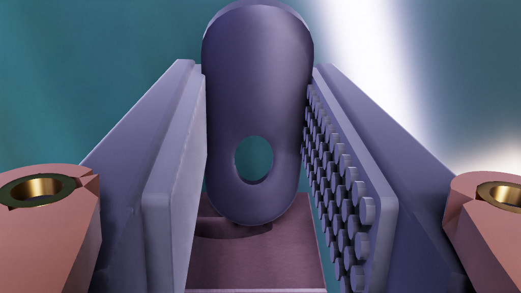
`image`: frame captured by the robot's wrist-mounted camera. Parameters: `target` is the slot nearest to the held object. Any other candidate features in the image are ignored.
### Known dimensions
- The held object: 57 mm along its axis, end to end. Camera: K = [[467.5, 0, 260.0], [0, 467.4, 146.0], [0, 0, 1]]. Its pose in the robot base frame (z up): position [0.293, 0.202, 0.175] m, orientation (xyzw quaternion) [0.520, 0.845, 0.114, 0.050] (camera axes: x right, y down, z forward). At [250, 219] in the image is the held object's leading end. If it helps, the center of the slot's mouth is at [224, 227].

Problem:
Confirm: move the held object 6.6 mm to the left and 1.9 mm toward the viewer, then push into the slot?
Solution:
Yes. It's already straight, so go ahead.
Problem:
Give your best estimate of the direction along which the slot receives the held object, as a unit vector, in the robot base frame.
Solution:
[0.85, 0.41, -0.32]
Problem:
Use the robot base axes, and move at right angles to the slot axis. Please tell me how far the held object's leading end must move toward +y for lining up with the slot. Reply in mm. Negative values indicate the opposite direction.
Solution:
-5.7
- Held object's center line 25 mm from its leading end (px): [253, 139]
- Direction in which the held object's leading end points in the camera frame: [-0.04, 0.83, 0.55]
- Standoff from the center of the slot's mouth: 1.0 mm
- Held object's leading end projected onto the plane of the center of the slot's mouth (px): [250, 222]
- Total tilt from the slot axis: 1.4 deg
